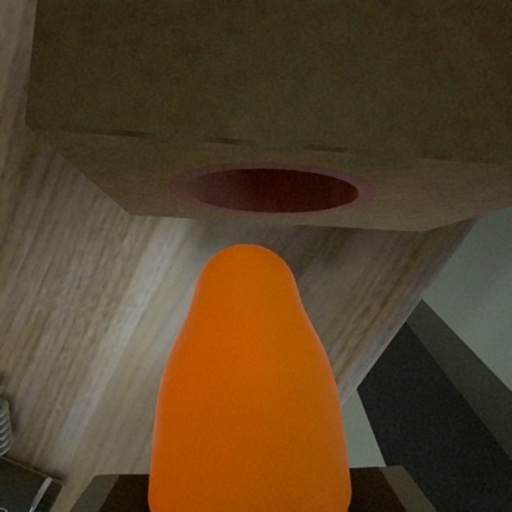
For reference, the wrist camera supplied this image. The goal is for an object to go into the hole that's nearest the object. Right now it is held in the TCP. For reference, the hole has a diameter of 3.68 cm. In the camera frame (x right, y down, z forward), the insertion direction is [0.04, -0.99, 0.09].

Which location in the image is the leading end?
(244, 245)
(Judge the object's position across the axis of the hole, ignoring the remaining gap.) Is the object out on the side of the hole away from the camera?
No
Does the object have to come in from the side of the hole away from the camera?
No
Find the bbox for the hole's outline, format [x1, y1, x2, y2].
[185, 168, 358, 212]
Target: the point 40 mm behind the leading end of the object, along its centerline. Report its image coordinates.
(249, 449)
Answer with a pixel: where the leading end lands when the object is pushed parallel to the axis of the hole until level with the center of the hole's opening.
(247, 192)
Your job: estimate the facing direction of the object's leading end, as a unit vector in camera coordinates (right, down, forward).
[-0.03, -0.99, 0.16]
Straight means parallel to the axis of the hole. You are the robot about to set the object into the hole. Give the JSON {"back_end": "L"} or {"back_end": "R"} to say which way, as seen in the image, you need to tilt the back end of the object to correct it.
{"back_end": "L"}
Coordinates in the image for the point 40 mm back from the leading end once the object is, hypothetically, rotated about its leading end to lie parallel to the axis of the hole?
(236, 444)
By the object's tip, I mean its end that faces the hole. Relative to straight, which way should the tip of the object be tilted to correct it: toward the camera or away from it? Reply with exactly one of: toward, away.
toward
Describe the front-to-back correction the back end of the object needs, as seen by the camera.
Leaning away from the camera
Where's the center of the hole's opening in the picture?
(270, 195)
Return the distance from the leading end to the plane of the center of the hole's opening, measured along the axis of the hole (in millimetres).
11.2 mm
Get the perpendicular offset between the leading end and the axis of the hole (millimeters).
5.4 mm
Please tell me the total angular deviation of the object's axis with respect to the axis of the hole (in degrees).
5.6°
